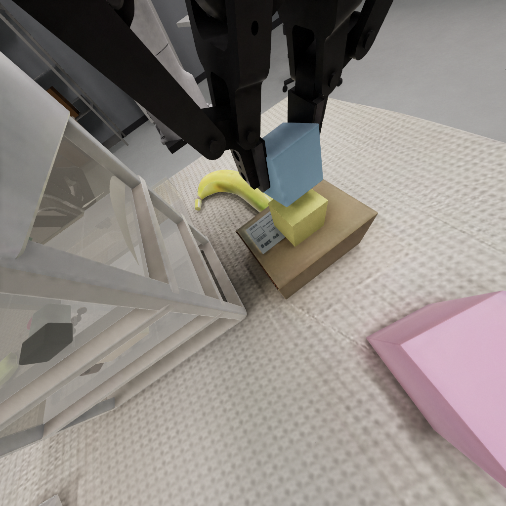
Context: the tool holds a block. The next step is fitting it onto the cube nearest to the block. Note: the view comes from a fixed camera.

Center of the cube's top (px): [295, 201]
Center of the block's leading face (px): [290, 186]
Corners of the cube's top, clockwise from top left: [267, 203], [298, 179], [328, 200], [292, 226]
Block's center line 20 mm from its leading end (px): [284, 162]
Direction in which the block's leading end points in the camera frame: [0.40, 0.54, 0.74]
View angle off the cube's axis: 42 degrees
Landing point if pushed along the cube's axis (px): [292, 198]
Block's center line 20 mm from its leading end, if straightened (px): [288, 164]
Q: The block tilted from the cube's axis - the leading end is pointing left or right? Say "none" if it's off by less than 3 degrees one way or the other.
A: Right
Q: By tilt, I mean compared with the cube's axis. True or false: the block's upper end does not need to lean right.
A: false
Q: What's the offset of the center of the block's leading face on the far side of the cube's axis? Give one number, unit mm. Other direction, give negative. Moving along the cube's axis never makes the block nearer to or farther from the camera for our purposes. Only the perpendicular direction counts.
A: 4.6
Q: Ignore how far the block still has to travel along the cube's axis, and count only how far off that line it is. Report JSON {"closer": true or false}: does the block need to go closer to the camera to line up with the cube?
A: {"closer": true}
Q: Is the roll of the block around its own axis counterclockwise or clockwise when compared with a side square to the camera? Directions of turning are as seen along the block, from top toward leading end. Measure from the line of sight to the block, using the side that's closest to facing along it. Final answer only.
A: Counterclockwise
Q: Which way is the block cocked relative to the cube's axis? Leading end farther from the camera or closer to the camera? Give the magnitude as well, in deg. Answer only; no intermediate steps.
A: 10 degrees closer
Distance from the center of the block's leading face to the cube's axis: 5.4 mm
